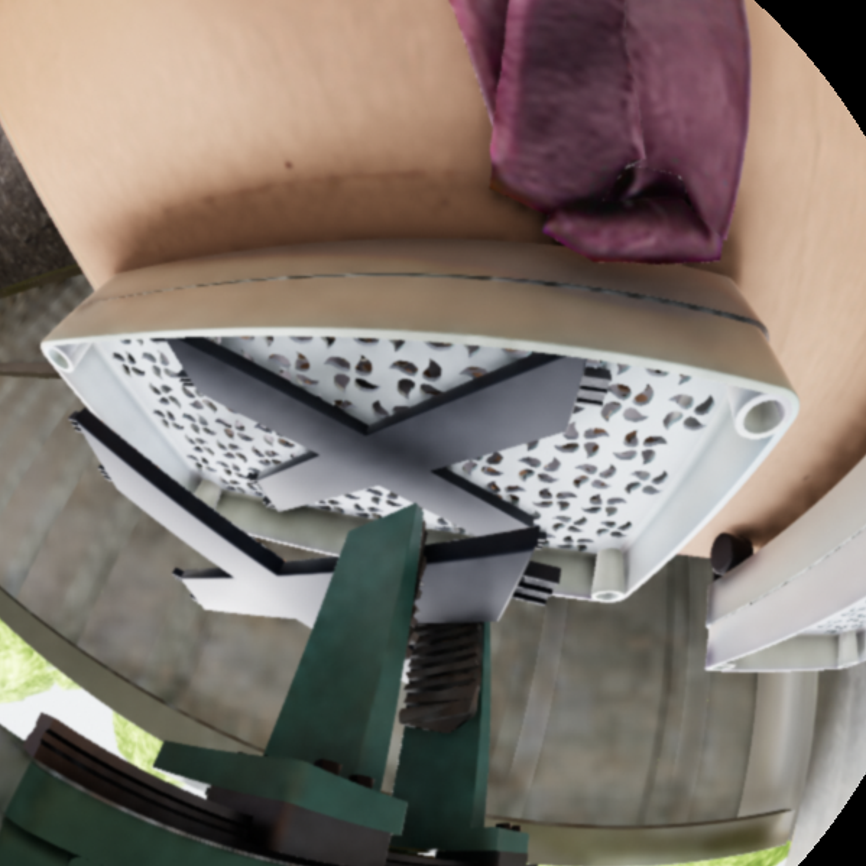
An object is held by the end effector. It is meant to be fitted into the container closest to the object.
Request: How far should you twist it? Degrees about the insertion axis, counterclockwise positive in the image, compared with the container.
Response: +3

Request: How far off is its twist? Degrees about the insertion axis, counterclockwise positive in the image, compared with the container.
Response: -3

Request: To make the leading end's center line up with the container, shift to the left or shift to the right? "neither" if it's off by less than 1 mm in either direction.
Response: Right

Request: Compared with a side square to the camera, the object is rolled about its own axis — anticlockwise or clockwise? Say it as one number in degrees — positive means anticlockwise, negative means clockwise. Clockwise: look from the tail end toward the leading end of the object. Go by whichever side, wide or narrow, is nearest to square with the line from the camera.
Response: 22

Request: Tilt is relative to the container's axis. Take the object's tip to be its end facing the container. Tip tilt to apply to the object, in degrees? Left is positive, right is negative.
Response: +7°

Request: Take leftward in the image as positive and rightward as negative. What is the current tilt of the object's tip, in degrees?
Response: -7°

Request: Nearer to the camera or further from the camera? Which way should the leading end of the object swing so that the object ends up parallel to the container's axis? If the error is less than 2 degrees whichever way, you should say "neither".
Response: Nearer

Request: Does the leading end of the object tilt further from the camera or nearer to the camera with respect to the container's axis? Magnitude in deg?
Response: Further, 9 degrees

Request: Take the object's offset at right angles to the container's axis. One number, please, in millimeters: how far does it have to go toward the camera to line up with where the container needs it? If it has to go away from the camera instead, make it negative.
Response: +12.4 mm

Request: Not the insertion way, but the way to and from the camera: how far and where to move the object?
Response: 12.4 mm closer to the camera

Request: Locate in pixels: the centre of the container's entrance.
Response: (356, 492)

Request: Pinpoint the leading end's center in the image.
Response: (296, 585)

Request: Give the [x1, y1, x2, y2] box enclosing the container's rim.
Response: [40, 346, 798, 602]

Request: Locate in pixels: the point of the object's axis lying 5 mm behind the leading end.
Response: (290, 595)

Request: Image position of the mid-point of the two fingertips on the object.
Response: (422, 567)

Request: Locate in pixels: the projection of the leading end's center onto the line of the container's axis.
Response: (322, 588)

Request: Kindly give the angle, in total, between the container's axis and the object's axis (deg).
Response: 12 degrees
